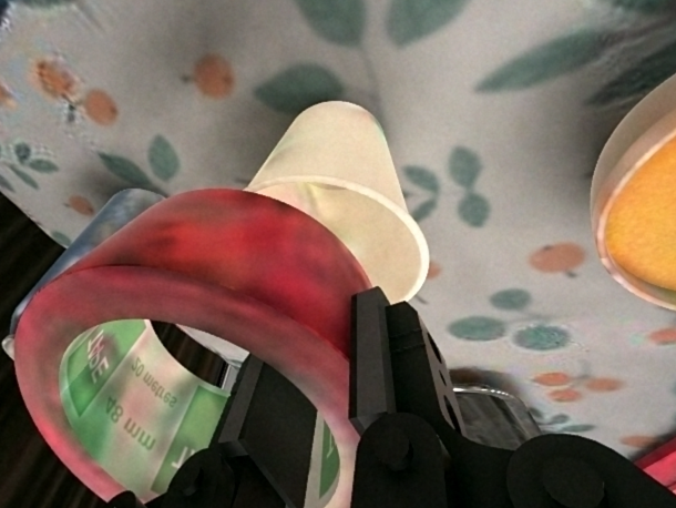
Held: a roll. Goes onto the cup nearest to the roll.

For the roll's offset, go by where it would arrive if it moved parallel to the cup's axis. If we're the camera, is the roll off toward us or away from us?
away from us

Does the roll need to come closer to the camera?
Yes.

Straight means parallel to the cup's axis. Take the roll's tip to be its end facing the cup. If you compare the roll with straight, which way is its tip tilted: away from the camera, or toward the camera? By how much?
Away from the camera, 18 degrees

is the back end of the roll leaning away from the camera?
no
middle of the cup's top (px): [314, 262]
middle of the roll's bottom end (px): [236, 320]
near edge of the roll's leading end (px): [266, 194]
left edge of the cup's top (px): [214, 234]
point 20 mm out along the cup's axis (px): [306, 308]
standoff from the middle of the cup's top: 19.5 mm
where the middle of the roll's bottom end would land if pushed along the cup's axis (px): [250, 279]
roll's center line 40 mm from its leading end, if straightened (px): [197, 439]
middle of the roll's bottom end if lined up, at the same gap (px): [306, 306]
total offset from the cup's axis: 30.9 mm
